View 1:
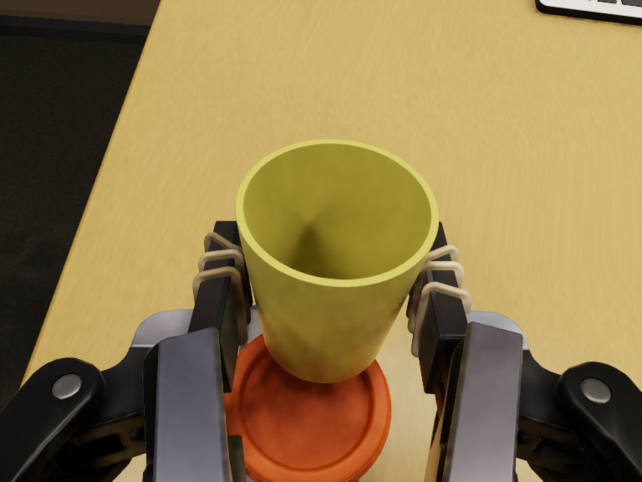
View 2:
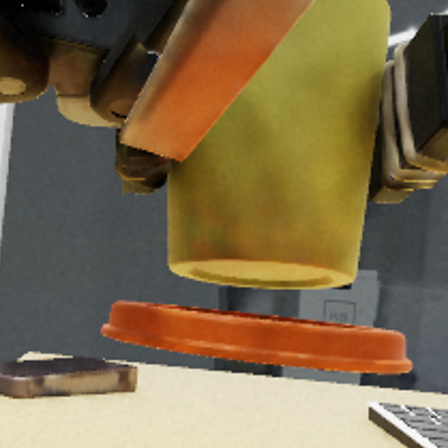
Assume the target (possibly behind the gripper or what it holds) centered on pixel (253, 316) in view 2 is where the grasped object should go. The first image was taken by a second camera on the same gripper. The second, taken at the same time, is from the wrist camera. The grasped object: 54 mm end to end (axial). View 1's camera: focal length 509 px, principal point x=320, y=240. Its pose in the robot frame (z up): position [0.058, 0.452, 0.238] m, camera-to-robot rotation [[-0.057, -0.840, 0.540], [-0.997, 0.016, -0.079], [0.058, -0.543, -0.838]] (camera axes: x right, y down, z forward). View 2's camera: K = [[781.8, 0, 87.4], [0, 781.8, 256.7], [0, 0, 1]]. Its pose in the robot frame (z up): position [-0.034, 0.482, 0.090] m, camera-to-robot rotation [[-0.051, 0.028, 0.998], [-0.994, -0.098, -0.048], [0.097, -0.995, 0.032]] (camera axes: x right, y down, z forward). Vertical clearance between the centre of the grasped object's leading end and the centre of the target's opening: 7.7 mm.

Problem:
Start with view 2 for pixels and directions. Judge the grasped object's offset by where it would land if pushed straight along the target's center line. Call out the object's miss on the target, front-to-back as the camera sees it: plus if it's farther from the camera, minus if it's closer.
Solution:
+19.3 mm
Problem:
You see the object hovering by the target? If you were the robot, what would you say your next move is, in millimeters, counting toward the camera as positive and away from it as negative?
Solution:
+19.3 mm
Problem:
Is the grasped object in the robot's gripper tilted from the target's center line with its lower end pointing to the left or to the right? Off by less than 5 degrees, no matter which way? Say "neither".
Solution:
neither
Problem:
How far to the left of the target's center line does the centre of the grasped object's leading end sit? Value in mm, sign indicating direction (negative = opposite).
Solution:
-0.3
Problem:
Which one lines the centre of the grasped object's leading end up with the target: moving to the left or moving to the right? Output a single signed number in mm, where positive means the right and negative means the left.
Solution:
-0.3
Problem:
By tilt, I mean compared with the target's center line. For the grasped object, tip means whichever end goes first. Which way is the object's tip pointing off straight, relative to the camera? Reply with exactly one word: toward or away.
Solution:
toward
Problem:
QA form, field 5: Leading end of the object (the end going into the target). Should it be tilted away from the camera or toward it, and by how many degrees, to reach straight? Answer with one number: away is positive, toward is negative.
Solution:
7°
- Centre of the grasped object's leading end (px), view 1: x=323, y=327
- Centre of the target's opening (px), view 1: x=307, y=397
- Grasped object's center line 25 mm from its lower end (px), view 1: x=328, y=279
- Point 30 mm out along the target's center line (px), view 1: x=311, y=362
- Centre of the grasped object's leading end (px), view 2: x=259, y=276
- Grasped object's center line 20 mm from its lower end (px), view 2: x=265, y=178
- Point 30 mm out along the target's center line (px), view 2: x=269, y=146
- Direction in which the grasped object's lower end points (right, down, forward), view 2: [-0.10, 0.98, -0.16]
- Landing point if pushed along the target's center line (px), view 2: x=256, y=314
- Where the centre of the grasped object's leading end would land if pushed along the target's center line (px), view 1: x=321, y=337
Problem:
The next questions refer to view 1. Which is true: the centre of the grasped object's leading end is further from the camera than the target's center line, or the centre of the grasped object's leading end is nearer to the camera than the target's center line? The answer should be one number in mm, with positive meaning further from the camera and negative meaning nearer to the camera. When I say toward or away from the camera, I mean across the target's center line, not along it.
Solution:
19.2
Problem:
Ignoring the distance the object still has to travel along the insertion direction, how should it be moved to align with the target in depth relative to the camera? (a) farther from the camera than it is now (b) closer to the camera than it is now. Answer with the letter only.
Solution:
b
